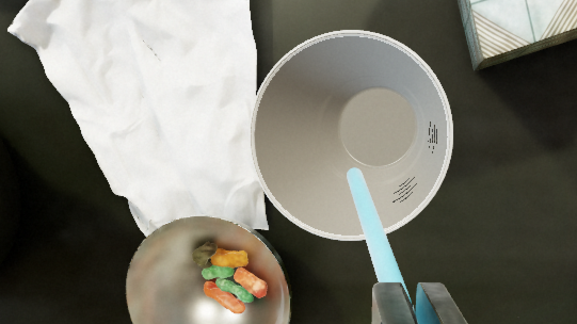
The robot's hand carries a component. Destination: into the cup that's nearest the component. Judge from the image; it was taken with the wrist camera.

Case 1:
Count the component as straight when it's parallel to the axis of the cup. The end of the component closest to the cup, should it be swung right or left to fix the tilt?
It should be swung right.

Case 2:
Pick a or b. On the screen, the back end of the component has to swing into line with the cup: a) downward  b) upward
b

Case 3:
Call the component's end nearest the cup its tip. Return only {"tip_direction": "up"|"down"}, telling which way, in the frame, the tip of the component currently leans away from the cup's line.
{"tip_direction": "up"}

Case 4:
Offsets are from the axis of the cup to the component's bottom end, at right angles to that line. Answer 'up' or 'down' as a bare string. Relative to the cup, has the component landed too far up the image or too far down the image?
down

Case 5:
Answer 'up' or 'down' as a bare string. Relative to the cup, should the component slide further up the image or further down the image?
up

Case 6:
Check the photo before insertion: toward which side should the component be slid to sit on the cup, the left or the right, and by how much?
The left, 5 mm

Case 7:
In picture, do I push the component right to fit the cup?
No
